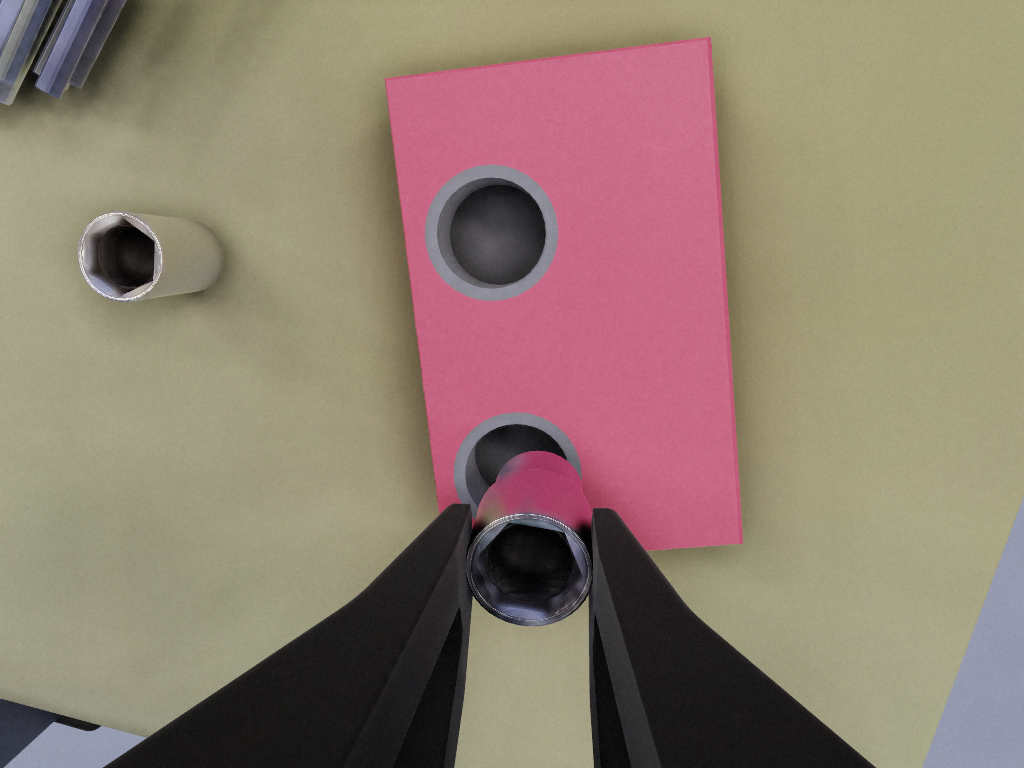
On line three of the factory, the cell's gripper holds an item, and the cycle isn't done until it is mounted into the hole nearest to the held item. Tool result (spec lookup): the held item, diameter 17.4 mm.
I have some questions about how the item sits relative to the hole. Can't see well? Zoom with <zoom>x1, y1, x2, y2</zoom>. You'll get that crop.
<zoom>370, 360, 640, 630</zoom>
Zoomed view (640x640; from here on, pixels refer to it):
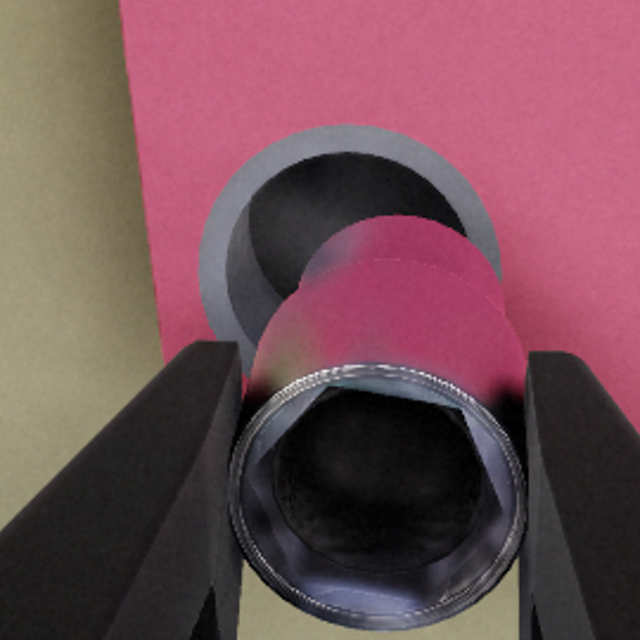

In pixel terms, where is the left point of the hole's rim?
(226, 251)

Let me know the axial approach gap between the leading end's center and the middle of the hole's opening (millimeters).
8.2 mm

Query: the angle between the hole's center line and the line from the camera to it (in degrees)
16 degrees

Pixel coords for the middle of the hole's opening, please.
(349, 273)

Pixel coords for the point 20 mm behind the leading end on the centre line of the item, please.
(381, 458)

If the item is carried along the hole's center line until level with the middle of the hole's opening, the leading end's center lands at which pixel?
(404, 276)

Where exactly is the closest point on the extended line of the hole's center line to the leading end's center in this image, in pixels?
(341, 306)

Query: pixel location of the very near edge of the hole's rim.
(369, 153)

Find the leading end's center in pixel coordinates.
(400, 309)

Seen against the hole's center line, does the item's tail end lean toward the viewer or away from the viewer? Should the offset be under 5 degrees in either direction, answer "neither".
Away

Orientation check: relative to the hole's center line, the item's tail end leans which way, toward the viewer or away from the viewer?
Away
